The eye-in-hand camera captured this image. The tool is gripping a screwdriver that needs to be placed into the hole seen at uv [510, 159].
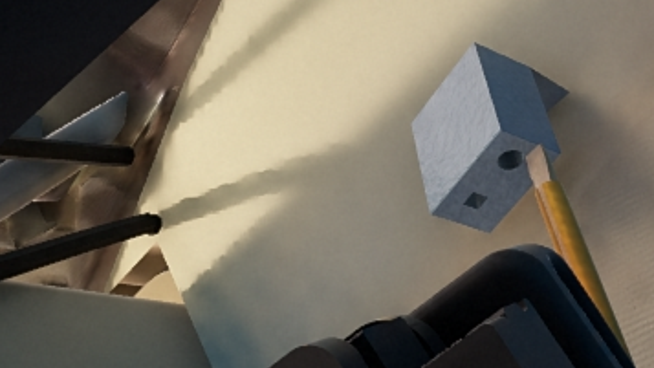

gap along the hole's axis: 2.1 mm

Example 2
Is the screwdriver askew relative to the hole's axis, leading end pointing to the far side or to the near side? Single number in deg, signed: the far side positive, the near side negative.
0
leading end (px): (533, 150)

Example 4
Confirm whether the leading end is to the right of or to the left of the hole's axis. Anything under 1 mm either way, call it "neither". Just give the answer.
right

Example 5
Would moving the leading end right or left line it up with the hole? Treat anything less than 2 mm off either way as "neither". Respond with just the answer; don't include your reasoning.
left

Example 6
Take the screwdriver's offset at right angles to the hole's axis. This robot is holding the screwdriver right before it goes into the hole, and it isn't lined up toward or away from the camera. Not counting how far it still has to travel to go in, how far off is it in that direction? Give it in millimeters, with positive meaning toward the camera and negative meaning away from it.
+2.8 mm

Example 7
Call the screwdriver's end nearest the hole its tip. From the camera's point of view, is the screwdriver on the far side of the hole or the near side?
The near side
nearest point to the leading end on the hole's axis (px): (512, 165)
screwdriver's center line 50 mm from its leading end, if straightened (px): (582, 296)
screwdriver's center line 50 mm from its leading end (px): (595, 291)

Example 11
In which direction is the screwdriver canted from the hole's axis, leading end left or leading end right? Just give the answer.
left
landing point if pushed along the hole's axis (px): (532, 145)
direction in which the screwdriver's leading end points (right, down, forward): [-0.29, -0.65, 0.70]
